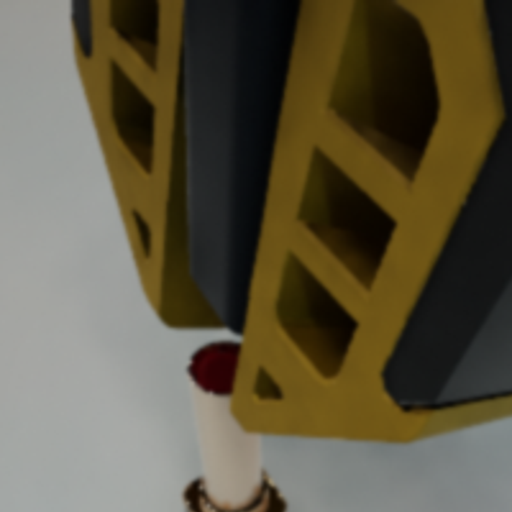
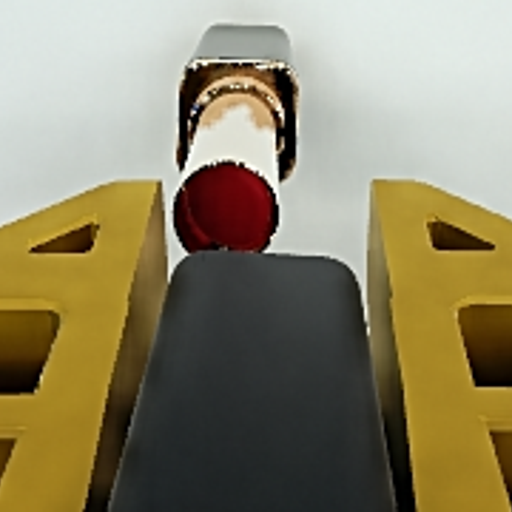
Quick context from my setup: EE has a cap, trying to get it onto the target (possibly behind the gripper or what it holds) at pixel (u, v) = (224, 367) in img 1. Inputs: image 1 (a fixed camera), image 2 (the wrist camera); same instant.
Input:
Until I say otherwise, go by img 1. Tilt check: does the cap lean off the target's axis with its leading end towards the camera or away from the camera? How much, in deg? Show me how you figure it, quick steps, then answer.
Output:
If it were straight, the cap would be seen about 45° from end-on
It's seen about 46° from end-on
Its back end leans 46 - 45 = 1° away from the camera, so its leading end points towards the camera
=> Towards, 1°

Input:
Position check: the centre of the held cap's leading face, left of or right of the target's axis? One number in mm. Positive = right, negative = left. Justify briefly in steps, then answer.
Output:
Leading end at (262, 285), target at (224, 367)
Gap along the axis ≈ 8.6 mm
Pushed straight on, it lands at (263, 329)
Its miss has a component of 40.2 px right
Scale that way ≈ 7.71 px/mm
Offset = 40.2 / 7.71 = 5.2 mm
=> 5.2

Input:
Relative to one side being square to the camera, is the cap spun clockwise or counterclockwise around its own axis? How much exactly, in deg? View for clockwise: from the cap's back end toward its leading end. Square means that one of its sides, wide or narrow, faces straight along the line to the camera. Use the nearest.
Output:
Counterclockwise, 32°

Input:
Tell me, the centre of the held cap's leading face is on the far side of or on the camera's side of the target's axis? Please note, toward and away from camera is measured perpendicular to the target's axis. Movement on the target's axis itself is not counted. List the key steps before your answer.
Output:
Img 1: leading end at (262, 285), target at (224, 367)
Img 2: leading end at (261, 350), target at (225, 214)
Let g be the gap along the axis, d the offset away from img 1's camera, and s the offset to the right in img 1
s ≈ 5.2 mm
In img 1 it looks 10.1 mm out along the axis: 0.62 g + 0.79 d - 0.04 s = 10.1
In img 2 it looks 4.1 mm across the axis (right is positive): 0.93 d - 0.37 s = 4.1
Solving: g = 8.4 mm, d = 6.5 mm
=> Far side
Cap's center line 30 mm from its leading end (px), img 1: (285, 52)
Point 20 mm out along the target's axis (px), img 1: (214, 251)
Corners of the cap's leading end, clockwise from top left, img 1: (181, 262), (284, 236), (342, 307), (237, 342)
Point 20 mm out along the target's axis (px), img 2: (214, 302)
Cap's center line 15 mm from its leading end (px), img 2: (255, 471)
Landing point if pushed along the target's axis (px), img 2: (261, 307)
